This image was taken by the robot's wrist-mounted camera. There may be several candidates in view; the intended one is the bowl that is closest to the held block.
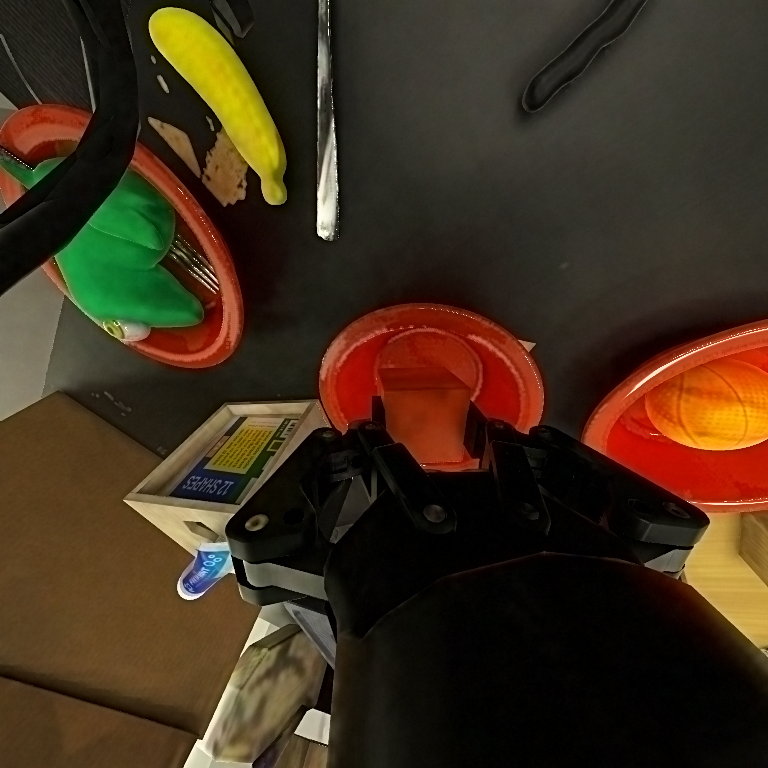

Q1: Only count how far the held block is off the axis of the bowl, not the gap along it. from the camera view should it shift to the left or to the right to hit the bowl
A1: to the right
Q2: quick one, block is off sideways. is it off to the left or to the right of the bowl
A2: to the left
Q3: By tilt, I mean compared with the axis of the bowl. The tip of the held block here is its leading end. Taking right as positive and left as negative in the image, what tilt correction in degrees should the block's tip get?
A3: 14°
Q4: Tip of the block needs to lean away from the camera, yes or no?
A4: No
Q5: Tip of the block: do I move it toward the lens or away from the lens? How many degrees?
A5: Toward the lens, 18°
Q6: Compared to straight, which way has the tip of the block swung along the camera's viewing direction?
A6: Away from the camera
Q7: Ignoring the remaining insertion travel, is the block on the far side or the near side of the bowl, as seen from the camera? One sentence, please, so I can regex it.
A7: It is on the near side.
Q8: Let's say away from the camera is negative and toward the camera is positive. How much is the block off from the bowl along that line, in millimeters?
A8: +27.1 mm
